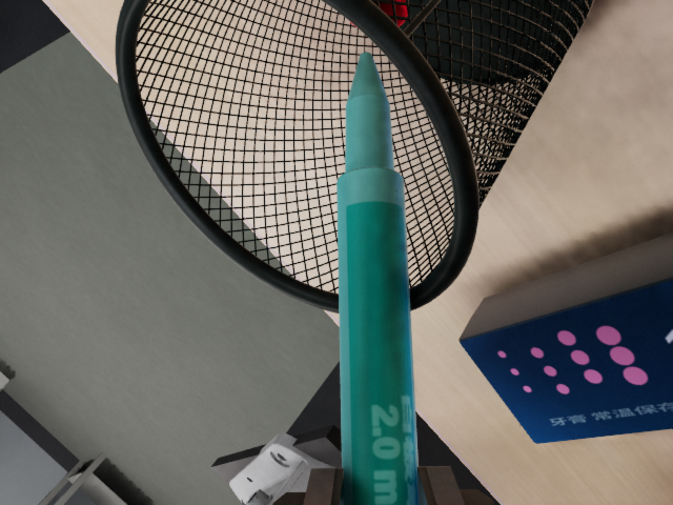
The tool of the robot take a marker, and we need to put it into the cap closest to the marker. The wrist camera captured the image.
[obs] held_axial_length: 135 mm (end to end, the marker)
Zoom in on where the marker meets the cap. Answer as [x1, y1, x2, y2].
[230, 0, 470, 240]
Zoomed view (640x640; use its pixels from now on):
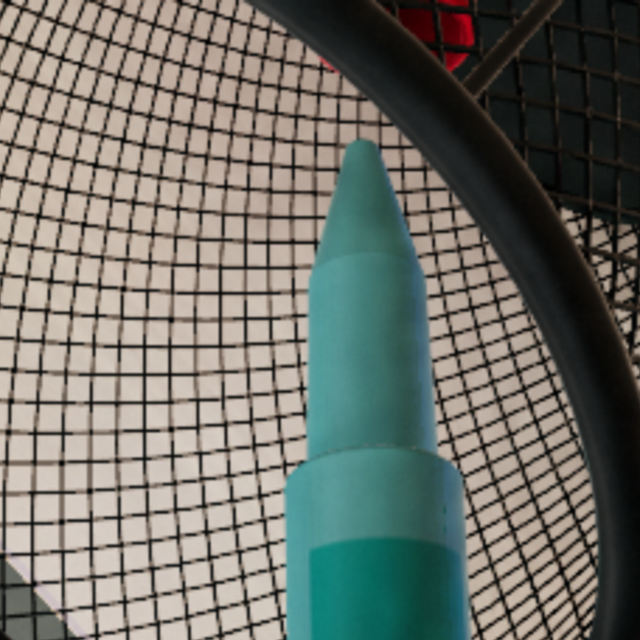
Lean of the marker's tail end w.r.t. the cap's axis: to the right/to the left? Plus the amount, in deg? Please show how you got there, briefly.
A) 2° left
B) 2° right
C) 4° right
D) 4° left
Leading end at [362, 145]
30 mm back along its center line: [371, 429]
If it were straight, that would be at [349, 428]
The difference has a component of 22.8 px to the right
At about 11.06 px/mm, that's 22.8 / 11.06 = 2.1 mm
Its tail end leans asin(2.1 / 30) = 4° that way, so its leading end points to the left
Answer: C
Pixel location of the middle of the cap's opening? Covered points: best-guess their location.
[391, 37]
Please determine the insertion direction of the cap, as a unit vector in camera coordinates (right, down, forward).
[0.05, -0.94, 0.33]
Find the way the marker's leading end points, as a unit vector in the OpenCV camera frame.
[-0.02, -0.95, 0.32]
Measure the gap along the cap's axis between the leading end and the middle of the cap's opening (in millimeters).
12.4
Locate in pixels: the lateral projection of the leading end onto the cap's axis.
[386, 146]
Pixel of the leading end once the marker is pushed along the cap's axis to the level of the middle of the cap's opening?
[367, 37]
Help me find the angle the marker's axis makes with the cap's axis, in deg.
4
